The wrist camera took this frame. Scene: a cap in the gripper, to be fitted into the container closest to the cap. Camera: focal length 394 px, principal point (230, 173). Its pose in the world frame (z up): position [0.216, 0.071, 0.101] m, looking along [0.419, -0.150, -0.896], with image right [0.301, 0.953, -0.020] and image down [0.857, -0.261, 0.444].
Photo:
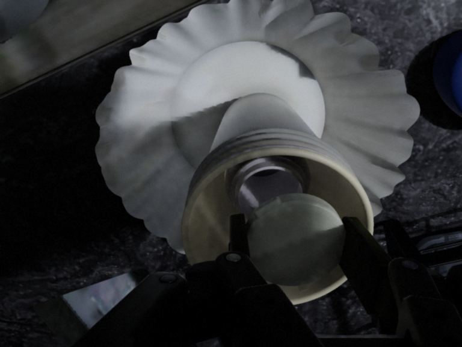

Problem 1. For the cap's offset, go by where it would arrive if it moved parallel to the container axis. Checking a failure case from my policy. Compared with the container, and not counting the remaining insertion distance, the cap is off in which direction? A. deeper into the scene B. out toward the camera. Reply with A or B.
B
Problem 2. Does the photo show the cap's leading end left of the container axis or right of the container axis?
Right
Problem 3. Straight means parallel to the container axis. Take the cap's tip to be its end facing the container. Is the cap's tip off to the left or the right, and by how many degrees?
The left, 3°
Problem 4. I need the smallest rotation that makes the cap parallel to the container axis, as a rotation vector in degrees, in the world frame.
[2, 0, 0]
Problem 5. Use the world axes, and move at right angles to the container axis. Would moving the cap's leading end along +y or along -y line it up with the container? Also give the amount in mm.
7 mm -y
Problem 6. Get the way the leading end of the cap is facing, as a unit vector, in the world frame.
[0.00, -0.04, -1.00]
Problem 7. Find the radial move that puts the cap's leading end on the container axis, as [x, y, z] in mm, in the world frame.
[0.5, -6.7, 0.0]
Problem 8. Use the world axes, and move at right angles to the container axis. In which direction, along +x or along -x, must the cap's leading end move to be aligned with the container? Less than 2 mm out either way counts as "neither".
neither
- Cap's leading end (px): (292, 236)
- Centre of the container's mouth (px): (277, 236)
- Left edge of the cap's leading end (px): (243, 245)
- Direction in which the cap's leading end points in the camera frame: [-0.02, -0.44, 0.90]
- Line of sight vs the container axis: 36 deg
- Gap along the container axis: 3 mm
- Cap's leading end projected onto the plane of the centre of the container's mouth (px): (291, 232)
